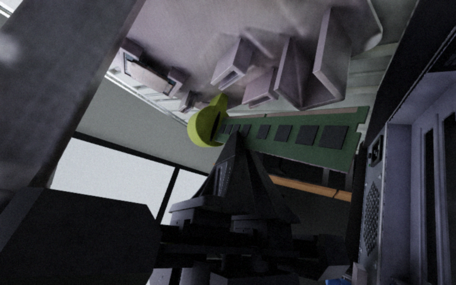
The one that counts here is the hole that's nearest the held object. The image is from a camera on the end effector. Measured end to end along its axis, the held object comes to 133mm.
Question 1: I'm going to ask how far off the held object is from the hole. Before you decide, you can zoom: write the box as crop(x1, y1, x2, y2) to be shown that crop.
crop(200, 60, 330, 190)
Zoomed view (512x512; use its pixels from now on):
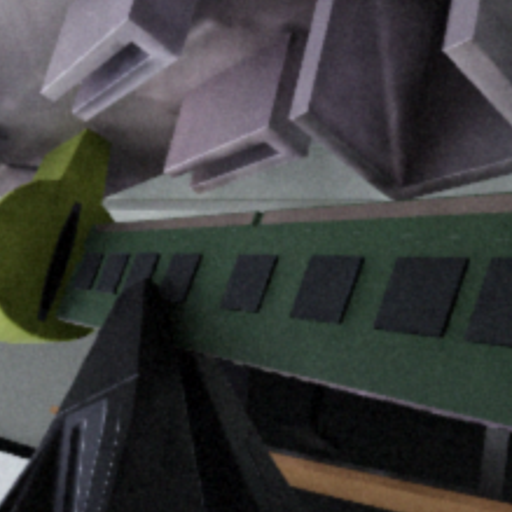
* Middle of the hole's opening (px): (59,260)
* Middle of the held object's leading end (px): (75,271)
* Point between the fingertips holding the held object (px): (152,291)
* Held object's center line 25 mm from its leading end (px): (116,274)
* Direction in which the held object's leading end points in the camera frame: [-0.48, -0.11, 0.87]
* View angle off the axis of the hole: 29°
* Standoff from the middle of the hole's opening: 4.8 mm
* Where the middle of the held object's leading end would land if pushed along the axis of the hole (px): (67,273)
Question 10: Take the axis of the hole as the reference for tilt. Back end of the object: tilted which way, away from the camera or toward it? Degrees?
Toward the camera, 6°
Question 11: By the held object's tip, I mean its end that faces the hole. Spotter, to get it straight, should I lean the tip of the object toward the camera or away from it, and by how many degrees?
Toward the camera, 6°
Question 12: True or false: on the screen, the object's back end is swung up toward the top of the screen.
False
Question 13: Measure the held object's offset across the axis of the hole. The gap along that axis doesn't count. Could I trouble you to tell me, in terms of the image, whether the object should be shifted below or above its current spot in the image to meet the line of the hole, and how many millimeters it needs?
Above, 4.5 mm
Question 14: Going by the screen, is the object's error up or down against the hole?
The error is down on the screen.
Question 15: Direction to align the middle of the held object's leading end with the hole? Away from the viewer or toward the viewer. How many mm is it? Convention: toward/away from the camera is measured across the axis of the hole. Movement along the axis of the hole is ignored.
1.4 mm toward
